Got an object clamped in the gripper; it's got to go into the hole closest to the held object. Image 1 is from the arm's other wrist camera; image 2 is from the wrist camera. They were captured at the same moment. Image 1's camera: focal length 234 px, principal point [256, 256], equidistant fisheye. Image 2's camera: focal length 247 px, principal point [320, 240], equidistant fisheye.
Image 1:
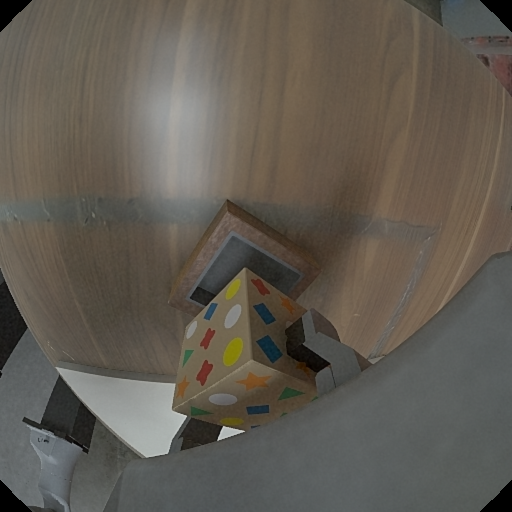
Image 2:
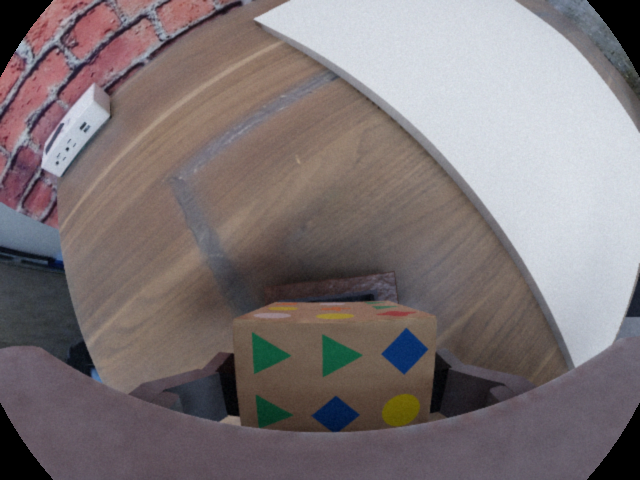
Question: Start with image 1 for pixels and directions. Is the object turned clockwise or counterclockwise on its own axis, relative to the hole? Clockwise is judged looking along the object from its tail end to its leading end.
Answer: Clockwise
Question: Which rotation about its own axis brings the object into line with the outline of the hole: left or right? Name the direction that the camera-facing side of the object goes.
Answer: Left
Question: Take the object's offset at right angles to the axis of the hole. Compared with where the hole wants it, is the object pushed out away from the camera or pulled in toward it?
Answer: Pushed out
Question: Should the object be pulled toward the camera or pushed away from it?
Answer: pulled
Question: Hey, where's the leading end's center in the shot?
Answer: [250, 322]
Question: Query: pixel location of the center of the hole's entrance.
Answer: [244, 287]
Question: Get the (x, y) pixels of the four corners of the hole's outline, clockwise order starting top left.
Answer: [232, 235], [301, 275], [254, 326], [189, 298]
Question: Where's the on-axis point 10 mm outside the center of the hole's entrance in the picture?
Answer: [246, 296]
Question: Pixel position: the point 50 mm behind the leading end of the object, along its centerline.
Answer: [257, 401]
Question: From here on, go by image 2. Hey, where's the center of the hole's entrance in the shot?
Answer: [332, 344]
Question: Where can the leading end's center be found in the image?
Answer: [332, 357]
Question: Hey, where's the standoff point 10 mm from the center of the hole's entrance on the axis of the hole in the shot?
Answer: [332, 348]
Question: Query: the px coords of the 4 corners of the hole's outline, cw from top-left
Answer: [281, 303], [373, 293], [382, 380], [292, 389]
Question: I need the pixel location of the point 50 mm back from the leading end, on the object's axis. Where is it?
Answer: [335, 408]
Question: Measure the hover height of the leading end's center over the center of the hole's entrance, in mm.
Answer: 32 mm
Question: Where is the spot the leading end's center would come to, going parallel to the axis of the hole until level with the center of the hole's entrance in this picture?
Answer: [333, 343]
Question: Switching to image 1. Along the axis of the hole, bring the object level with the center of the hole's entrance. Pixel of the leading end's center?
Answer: [245, 288]
